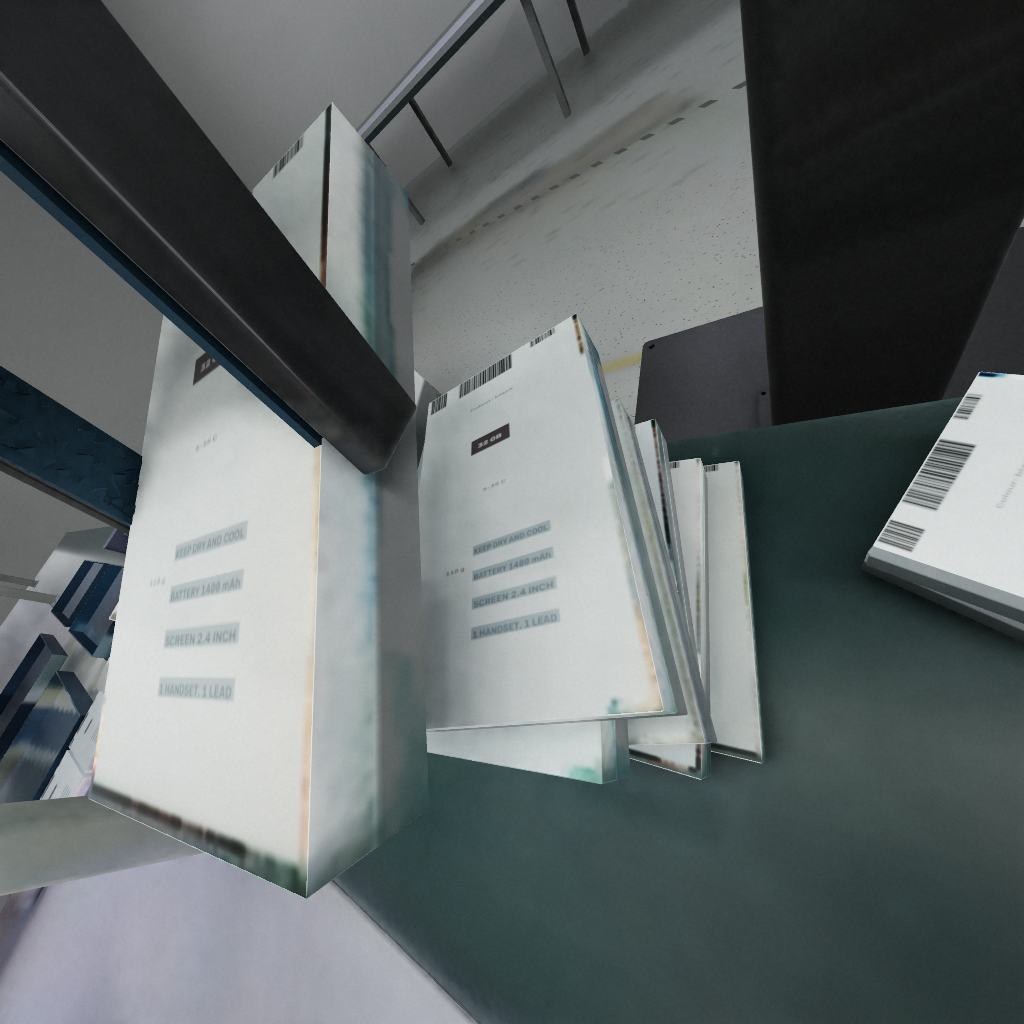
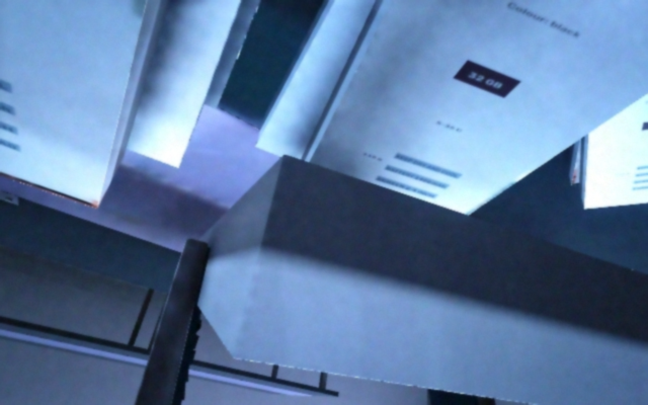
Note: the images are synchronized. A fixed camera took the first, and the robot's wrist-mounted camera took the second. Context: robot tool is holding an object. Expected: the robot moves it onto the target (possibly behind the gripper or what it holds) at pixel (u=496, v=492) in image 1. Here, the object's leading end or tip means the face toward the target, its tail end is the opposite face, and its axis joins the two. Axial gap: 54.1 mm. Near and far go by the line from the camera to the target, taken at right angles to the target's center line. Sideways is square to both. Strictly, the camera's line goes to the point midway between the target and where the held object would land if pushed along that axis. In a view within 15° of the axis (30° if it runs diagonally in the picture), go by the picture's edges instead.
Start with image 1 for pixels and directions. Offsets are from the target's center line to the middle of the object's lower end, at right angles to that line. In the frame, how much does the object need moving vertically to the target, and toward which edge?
31 mm, toward the top edge
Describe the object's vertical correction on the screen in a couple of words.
Move it up
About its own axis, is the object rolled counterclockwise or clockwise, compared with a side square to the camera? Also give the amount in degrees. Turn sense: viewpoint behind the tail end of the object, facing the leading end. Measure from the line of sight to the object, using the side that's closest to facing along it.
22° counterclockwise
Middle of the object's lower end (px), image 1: (305, 481)
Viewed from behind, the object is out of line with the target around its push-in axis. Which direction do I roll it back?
Counterclockwise
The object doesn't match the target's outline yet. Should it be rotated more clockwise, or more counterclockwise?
It should be rotated more counterclockwise.
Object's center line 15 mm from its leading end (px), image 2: (337, 299)
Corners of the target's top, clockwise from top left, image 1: (427, 402), (577, 311), (666, 713), (389, 733)
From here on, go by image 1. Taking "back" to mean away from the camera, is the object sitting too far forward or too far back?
too far back
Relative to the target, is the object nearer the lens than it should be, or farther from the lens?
Farther
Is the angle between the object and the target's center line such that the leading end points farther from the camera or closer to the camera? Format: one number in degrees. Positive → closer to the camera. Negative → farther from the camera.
-12
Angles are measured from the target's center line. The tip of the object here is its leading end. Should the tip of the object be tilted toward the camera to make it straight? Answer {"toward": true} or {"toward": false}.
{"toward": true}
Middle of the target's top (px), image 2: (446, 134)
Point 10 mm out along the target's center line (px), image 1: (480, 479)
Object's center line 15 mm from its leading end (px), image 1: (249, 467)
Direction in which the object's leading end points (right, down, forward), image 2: [0.21, -0.95, 0.24]
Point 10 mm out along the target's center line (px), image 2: (446, 155)
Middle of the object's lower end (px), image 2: (346, 254)
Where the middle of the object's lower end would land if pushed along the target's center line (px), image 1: (434, 547)
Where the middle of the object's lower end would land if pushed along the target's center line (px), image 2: (361, 132)
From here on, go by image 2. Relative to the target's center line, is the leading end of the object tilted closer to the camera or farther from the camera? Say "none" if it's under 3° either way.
Closer
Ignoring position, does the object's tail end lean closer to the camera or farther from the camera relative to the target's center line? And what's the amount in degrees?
15° farther
